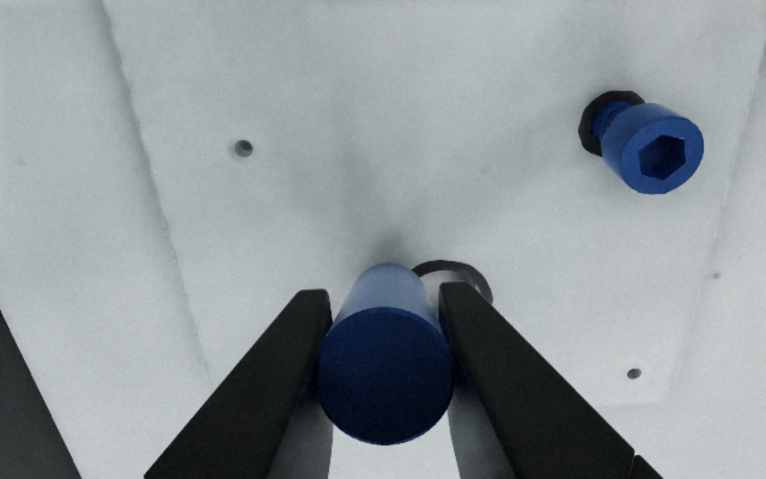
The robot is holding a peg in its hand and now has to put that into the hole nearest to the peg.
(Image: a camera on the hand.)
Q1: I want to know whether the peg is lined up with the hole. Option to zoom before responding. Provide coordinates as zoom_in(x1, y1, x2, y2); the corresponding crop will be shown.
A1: zoom_in(240, 139, 580, 479)
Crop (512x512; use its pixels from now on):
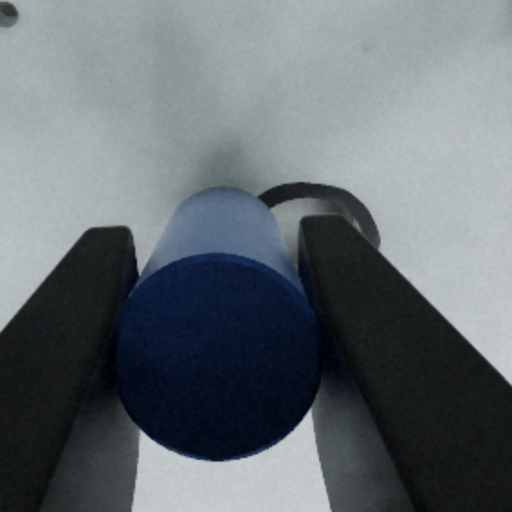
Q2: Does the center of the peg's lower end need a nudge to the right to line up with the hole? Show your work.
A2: Leading end at [223, 244], hole at [304, 248]
Gap along the axis ≈ 4.7 mm
Pushed straight in, it lands at [222, 225]
Its miss has a component of 78.5 px to the left
Scale that way ≈ 6.97 px/mm
Offset = 78.5 / 6.97 = 11.3 mm
Answer: yes
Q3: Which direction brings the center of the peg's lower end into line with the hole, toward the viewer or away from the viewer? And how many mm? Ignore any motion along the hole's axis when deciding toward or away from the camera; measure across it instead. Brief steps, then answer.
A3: Leading end at [223, 244], hole at [304, 248]
Gap along the axis ≈ 4.7 mm
Pushed straight in, it lands at [222, 225]
Its miss has a component of 32.6 px toward the viewer
Scale that way ≈ 5.77 px/mm
Offset = 32.6 / 5.77 = 5.6 mm
Answer: away, 5.6 mm
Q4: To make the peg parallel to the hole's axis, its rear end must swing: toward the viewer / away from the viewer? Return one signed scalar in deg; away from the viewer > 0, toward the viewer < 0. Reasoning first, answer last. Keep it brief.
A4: If it were straight, the peg would be seen about 35° from end-on
It's seen about 10° from end-on
Its rear end leans 35 - 10 = 25° toward the viewer, so its leading end points away from the viewer
Answer: 25
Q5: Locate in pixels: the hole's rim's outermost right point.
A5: [363, 241]
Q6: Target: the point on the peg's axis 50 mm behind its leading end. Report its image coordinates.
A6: [216, 357]
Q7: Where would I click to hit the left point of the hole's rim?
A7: [245, 255]
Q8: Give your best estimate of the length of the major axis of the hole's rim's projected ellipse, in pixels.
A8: 118 px
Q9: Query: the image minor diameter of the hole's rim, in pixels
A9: 96 px
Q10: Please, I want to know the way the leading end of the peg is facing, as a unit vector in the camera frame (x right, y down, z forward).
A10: [0.02, -0.05, 1.00]
